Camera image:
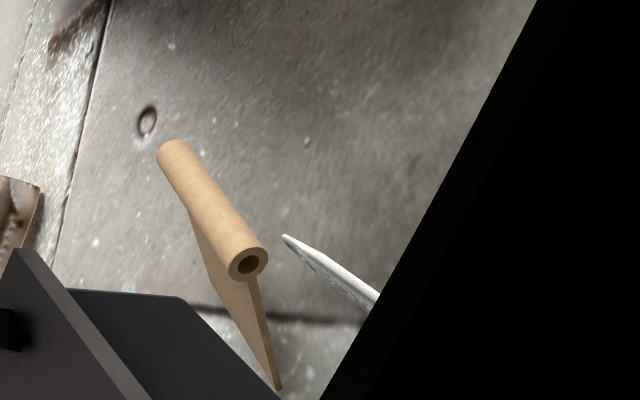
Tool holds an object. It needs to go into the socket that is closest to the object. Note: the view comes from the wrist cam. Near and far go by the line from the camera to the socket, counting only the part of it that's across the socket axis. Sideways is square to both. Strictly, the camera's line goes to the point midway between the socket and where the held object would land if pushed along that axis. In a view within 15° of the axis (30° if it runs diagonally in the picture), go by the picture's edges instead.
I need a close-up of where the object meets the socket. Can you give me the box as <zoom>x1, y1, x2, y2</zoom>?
<zoom>180, 150, 340, 310</zoom>
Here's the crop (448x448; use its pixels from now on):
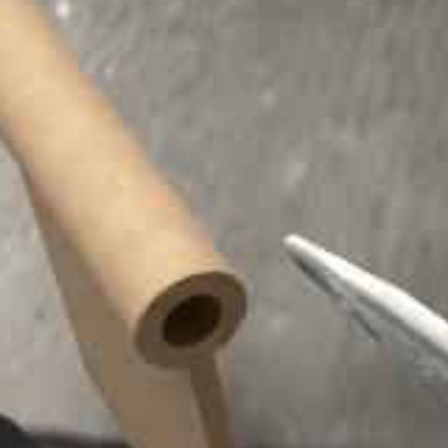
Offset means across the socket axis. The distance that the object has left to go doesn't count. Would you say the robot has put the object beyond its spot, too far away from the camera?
No
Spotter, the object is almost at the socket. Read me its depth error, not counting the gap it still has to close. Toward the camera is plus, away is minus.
+2.3 mm
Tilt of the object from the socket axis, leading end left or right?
Left
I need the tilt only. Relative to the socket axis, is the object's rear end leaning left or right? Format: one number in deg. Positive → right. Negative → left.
13
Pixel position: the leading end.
(290, 244)
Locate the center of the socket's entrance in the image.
(192, 321)
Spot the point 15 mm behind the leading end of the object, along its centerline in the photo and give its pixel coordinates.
(399, 322)
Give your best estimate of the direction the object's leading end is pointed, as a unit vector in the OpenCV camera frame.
[-0.69, -0.44, 0.58]
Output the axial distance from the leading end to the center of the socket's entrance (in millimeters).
1.5 mm
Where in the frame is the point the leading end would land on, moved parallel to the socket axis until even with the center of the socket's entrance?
(282, 234)
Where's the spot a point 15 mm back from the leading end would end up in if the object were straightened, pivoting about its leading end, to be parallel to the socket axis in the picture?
(367, 343)
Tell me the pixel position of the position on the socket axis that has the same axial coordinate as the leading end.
(199, 330)
